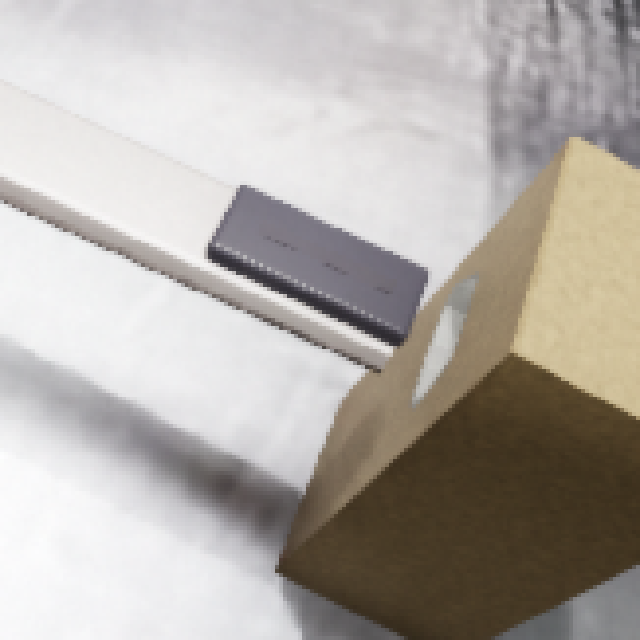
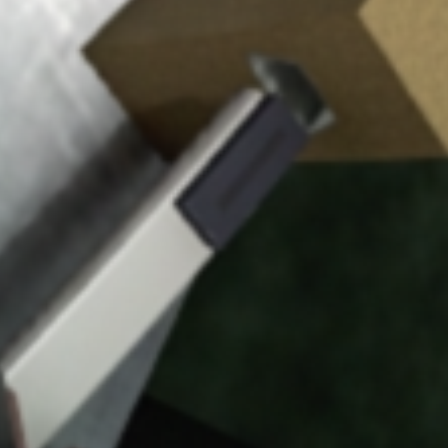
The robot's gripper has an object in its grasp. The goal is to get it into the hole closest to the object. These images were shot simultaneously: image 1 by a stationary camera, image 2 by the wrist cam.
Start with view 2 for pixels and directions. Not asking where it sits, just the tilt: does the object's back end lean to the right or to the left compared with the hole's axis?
Left
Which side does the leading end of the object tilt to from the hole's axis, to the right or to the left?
Right
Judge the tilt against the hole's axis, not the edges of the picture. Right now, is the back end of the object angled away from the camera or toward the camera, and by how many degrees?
Away from the camera, 4 degrees
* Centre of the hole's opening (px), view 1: (446, 333)
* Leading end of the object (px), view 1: (410, 317)
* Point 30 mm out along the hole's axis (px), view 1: (246, 228)
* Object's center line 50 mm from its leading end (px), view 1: (67, 158)
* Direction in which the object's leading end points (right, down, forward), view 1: [0.91, 0.42, 0.02]
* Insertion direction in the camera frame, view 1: [0.88, 0.47, 0.07]
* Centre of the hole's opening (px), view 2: (293, 93)
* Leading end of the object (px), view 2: (279, 114)
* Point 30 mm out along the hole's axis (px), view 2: (202, 211)
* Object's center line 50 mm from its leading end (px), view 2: (102, 319)
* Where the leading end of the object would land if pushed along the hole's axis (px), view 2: (293, 95)
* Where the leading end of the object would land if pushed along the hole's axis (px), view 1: (445, 335)
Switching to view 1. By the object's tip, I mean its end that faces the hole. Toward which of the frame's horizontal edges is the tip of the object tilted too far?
Toward the top edge
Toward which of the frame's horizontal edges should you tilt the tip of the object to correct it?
Toward the bottom edge
